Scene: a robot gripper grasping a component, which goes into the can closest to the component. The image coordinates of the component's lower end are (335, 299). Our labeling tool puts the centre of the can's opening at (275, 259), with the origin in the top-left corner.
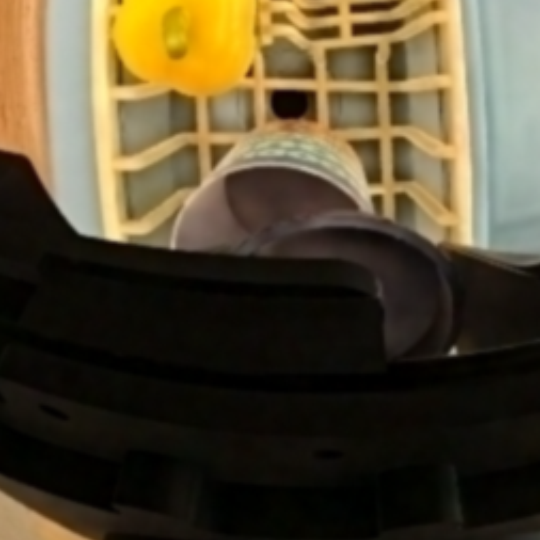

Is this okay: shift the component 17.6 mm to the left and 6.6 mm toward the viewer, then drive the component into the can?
Not yet. Swing the component's tail end 5° toward the viewer, pivoting on its leading end. Then make that move, and push it straight in.
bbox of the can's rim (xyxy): [175, 164, 379, 341]
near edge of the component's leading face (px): (345, 208)
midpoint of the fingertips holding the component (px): (330, 257)
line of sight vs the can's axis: 25°
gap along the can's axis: 10.4 mm
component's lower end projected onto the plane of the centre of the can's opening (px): (334, 283)
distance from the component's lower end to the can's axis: 18.8 mm
